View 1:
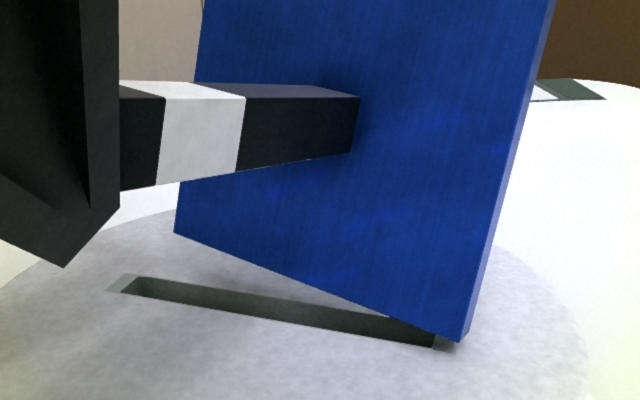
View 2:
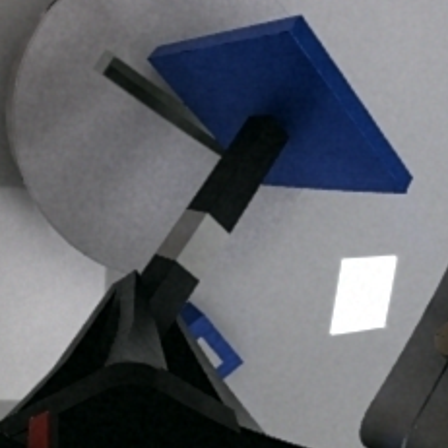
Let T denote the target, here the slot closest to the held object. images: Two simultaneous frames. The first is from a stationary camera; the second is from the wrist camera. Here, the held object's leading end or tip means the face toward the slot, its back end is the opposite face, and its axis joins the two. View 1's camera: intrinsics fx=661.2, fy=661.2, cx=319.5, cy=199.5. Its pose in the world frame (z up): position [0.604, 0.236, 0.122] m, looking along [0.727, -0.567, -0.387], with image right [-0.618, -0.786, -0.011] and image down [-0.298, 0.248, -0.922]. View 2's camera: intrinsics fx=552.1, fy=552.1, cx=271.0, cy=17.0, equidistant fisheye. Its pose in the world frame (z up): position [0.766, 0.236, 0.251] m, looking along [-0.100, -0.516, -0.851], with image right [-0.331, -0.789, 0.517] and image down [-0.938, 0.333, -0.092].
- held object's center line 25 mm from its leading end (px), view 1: [328, 175]
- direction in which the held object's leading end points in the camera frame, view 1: [-0.18, 0.95, 0.25]
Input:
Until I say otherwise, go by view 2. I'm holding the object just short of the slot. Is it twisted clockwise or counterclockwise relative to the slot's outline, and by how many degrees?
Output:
Clockwise, 11.0 degrees.
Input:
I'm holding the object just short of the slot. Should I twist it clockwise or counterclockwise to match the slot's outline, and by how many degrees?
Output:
Counterclockwise, 11.0 degrees.
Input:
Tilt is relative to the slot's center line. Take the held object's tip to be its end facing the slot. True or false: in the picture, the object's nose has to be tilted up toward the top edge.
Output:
True
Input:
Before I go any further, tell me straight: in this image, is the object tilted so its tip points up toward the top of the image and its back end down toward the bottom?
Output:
No
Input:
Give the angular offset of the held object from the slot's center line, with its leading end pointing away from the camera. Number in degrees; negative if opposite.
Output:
-11.8
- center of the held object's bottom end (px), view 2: [209, 120]
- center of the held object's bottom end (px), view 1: [308, 278]
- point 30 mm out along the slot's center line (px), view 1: [265, 189]
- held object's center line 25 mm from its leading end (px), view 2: [250, 119]
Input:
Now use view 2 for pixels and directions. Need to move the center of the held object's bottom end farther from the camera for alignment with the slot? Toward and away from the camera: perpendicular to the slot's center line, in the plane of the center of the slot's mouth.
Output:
no
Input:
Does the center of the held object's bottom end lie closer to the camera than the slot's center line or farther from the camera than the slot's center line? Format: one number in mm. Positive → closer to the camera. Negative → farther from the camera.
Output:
-8.9
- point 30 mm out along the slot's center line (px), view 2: [214, 124]
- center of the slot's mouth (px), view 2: [183, 118]
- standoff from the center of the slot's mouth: 6.9 mm
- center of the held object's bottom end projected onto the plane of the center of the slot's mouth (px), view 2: [202, 119]
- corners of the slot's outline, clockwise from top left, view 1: [119, 292], [139, 275], [438, 325], [431, 348]
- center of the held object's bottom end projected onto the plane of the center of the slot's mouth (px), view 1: [308, 304]
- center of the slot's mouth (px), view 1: [271, 308]
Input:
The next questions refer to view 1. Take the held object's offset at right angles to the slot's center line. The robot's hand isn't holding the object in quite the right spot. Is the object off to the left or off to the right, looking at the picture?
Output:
It's off to the right.
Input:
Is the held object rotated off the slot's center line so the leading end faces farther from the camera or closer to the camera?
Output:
closer
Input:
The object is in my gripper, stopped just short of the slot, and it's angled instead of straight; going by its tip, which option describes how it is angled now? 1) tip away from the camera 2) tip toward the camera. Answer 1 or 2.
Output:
2
